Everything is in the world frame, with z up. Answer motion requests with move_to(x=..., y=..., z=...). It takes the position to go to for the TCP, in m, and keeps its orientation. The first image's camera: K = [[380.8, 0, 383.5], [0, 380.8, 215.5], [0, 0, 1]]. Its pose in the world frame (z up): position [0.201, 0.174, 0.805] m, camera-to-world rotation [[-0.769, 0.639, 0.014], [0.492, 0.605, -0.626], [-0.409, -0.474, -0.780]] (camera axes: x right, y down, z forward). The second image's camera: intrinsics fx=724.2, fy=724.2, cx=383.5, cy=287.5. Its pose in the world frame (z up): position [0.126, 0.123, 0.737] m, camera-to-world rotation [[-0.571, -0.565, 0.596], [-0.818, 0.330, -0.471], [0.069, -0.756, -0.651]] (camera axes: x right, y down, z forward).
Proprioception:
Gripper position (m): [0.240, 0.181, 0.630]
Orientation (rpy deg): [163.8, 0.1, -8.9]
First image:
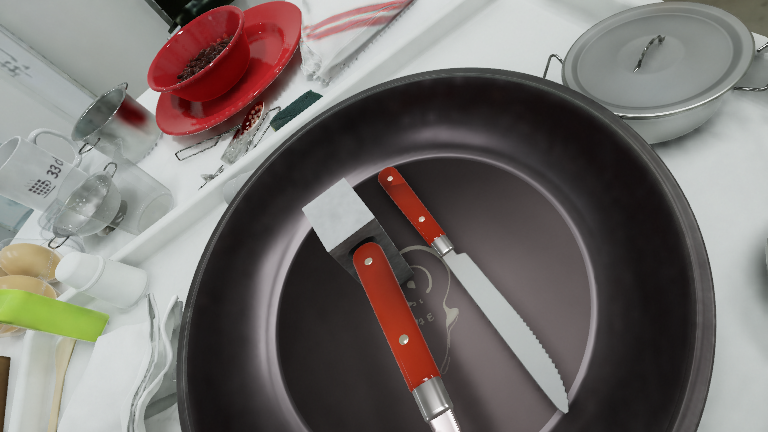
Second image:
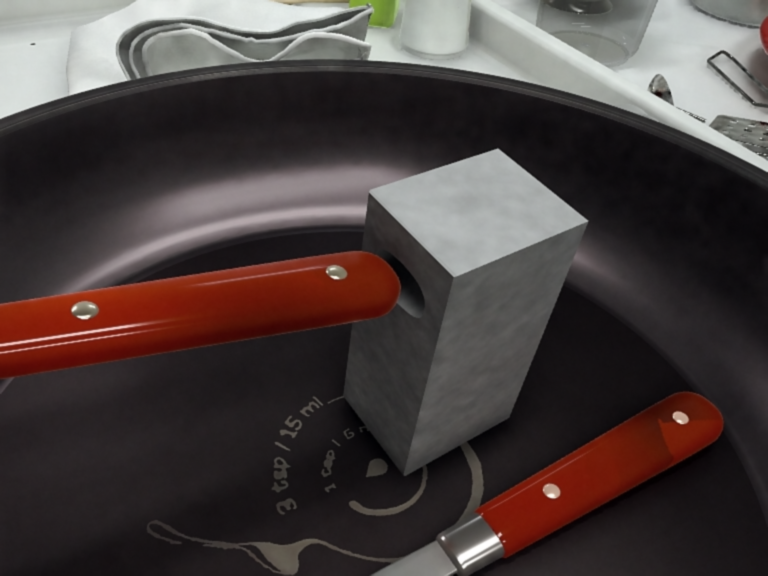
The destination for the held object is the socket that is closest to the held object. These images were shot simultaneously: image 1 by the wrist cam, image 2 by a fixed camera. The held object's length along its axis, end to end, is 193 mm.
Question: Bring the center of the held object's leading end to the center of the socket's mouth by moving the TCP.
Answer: move_to(x=0.242, y=0.178, z=0.626)

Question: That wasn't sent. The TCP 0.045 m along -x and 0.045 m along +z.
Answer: move_to(x=0.195, y=0.181, z=0.675)
